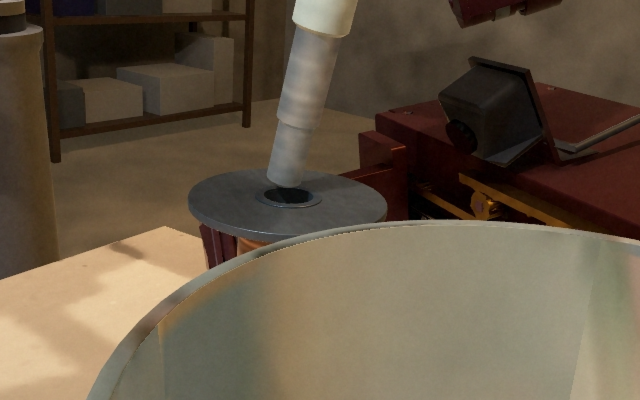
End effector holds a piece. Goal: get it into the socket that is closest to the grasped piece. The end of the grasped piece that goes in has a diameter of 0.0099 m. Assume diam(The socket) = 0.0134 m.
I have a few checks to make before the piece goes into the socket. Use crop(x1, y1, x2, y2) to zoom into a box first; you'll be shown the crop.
crop(200, 70, 350, 220)
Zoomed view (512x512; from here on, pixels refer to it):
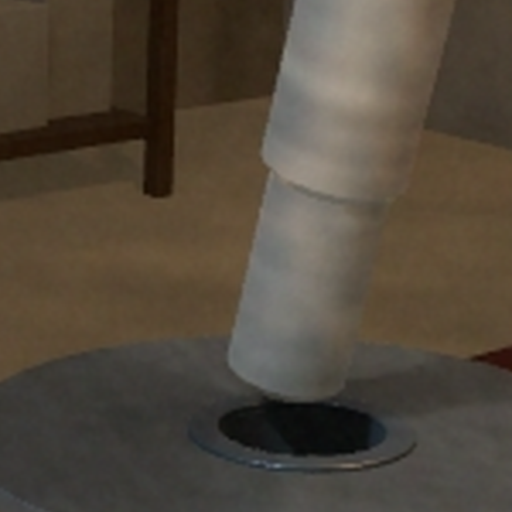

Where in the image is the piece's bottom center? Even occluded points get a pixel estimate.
[284, 379]

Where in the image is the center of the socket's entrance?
[302, 427]

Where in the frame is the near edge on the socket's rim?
[301, 455]

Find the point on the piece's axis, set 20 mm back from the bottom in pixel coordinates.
[337, 157]

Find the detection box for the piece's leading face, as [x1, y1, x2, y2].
[225, 351, 341, 409]

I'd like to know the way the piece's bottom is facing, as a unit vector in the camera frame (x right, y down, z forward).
[-0.24, 0.87, 0.44]

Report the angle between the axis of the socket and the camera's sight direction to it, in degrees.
71.1

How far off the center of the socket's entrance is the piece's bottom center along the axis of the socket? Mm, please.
2.9 mm

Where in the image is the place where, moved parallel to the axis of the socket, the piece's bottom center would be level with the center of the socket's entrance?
[282, 413]

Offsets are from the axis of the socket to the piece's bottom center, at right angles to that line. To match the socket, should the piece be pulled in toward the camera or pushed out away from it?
Pulled in

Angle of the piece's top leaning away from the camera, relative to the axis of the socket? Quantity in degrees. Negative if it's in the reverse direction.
-7.8

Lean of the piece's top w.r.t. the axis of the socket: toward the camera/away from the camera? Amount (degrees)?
7.8° toward

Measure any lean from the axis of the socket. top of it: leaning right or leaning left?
right

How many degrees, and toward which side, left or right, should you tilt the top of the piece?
9.6 degrees, left
